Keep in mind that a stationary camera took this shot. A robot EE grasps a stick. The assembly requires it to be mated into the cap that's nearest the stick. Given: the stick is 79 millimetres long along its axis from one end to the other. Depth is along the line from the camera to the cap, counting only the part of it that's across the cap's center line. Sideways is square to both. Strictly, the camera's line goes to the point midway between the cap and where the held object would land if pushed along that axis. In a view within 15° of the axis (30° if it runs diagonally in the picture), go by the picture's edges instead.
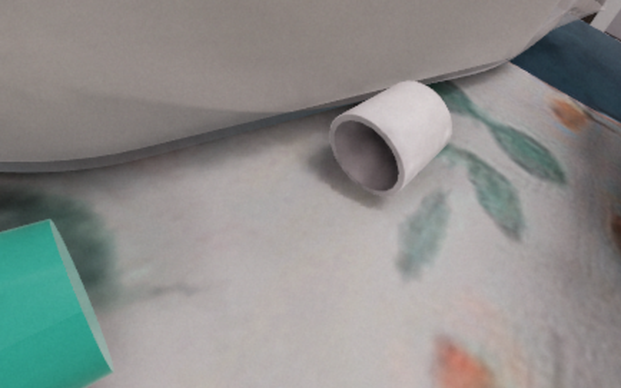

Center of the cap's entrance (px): (365,157)
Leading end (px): (84,294)
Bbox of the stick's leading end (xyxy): [50, 219, 116, 370]
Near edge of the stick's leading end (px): (77,291)
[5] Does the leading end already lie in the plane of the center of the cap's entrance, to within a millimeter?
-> No
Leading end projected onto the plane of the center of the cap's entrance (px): (363,122)
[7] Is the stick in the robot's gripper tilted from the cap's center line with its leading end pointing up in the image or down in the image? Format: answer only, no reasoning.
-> Down
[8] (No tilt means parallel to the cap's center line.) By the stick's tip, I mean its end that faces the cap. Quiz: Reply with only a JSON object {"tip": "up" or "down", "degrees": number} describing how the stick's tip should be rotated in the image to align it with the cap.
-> {"tip": "up", "degrees": 15}
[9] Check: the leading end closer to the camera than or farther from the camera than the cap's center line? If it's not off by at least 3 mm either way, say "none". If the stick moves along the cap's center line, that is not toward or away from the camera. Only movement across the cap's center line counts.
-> Closer
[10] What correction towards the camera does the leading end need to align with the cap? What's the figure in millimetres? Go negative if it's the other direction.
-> -7.8
